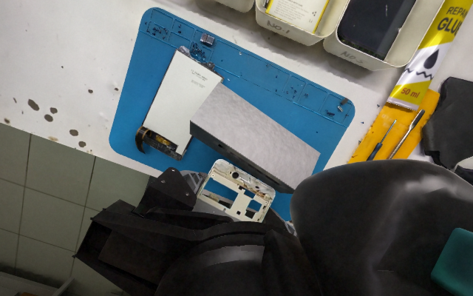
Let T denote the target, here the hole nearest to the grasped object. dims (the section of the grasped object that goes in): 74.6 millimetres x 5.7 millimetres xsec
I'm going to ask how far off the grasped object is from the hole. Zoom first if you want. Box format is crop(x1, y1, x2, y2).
crop(190, 130, 300, 240)
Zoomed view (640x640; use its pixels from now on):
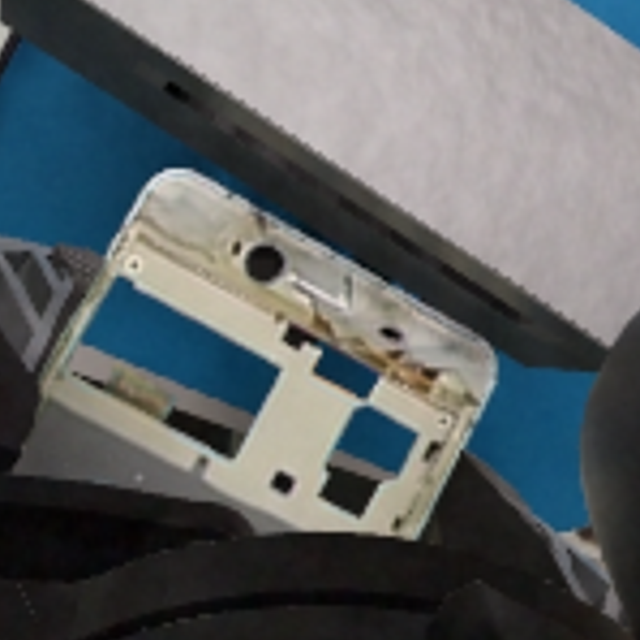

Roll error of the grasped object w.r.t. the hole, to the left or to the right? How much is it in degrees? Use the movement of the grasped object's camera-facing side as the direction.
1° left

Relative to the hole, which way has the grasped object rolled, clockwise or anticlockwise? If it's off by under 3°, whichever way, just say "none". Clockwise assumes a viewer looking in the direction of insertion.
none

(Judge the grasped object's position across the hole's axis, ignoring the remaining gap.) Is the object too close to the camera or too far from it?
Too far

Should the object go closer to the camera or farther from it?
Closer

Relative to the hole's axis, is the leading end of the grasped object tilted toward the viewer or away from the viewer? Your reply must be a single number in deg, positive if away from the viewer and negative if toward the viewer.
-9

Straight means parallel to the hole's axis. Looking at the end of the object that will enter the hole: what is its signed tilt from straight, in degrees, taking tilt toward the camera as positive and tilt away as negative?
9°

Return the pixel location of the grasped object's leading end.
(339, 254)

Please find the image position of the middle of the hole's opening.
(351, 207)

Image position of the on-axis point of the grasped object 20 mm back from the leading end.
(286, 352)

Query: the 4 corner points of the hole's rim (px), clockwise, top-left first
(170, 80), (538, 324), (517, 324), (162, 90)

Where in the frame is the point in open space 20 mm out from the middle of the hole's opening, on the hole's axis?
(294, 309)

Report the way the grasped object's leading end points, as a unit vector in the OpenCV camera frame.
[0.49, -0.86, 0.16]

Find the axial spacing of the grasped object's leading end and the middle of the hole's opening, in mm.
4.8

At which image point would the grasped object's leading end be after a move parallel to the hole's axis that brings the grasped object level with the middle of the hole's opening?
(351, 232)

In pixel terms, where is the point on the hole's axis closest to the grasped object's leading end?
(338, 231)
